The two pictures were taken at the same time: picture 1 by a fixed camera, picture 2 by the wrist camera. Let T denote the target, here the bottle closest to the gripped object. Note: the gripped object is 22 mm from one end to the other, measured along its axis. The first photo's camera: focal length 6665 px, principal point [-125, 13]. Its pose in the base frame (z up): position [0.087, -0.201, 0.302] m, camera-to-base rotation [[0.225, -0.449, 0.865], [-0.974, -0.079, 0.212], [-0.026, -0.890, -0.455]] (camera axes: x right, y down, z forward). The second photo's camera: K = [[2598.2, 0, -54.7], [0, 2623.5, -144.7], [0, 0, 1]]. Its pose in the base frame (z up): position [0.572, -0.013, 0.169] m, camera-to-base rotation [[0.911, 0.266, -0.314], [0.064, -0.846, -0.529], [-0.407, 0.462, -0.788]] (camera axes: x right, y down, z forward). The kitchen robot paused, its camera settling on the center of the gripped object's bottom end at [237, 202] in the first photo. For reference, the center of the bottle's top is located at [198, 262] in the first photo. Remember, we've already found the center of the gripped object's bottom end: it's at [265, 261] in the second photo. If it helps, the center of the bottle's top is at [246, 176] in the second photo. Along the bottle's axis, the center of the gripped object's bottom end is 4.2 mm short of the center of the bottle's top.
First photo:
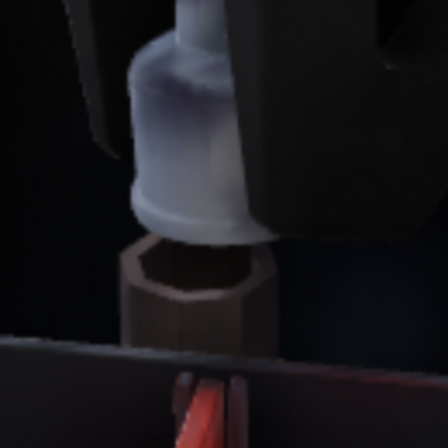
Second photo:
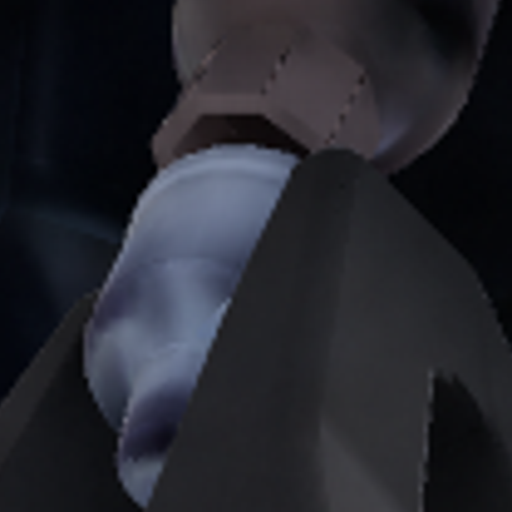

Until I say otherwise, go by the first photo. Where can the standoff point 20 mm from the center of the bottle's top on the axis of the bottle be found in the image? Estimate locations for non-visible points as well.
[197, 39]

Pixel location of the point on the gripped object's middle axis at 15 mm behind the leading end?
[224, 29]

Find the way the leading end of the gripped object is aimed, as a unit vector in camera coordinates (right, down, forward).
[0.09, 0.92, 0.39]

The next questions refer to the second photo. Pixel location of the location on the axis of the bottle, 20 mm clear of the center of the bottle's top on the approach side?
[134, 375]

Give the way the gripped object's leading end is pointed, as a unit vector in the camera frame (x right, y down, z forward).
[0.35, -0.41, 0.84]

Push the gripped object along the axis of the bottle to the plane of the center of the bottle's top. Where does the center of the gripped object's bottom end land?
[286, 222]

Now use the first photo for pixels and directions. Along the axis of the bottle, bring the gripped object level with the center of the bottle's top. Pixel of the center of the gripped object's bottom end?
[237, 247]

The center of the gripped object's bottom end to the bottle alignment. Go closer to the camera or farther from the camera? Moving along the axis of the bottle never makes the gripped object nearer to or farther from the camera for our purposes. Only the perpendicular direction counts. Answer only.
closer

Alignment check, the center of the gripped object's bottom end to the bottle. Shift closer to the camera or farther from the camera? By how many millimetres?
closer, 2.5 mm

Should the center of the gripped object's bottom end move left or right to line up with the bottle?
left

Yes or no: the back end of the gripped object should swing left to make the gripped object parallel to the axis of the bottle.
no

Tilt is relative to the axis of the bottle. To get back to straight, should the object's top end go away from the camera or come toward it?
Toward

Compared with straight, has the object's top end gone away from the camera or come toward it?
Away
